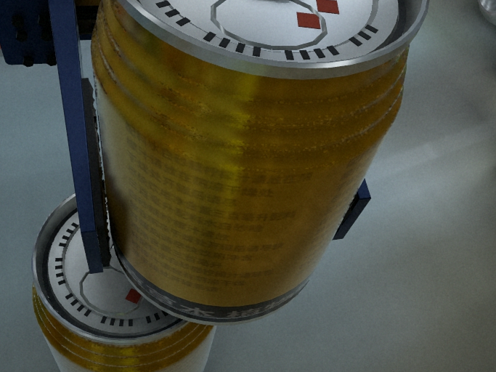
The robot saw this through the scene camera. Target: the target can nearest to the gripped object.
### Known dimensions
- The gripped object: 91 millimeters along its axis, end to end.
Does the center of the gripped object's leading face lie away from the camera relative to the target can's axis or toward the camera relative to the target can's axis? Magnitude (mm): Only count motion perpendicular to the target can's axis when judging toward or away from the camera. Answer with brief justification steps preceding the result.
Lower end at [218, 227], target can at [129, 251]
Gap along the axis ≈ 9.8 mm
Pushed straight on, it lands at [215, 243]
Its miss has a component of 13.7 px away from the camera
Scale that way ≈ 2.73 px/mm
Offset = 13.7 / 2.73 = 5.0 mm
Answer: away, 5.0 mm
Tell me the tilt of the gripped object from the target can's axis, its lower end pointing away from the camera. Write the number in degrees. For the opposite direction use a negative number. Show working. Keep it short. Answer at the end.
If it were straight, the gripped object would be seen about 31° from end-on
It's seen about 33° from end-on
Its top leans 33 - 31 = 2° away from the camera, so its lower end points toward the camera
Answer: -2
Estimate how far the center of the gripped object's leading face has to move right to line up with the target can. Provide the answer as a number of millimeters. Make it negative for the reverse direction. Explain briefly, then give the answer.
Lower end at [218, 227], target can at [129, 251]
Gap along the axis ≈ 9.8 mm
Pushed straight on, it lands at [215, 243]
Its miss has a component of 84.9 px right
Scale that way ≈ 3.13 px/mm
Offset = 84.9 / 3.13 = 27.1 mm
Answer: -27.1
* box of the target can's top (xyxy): [31, 176, 222, 342]
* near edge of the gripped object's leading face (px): [217, 326]
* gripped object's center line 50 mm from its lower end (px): [240, 115]
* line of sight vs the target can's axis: 28°
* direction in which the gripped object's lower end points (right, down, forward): [-0.16, 0.57, 0.81]
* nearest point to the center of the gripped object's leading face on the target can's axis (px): [128, 236]
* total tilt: 2°
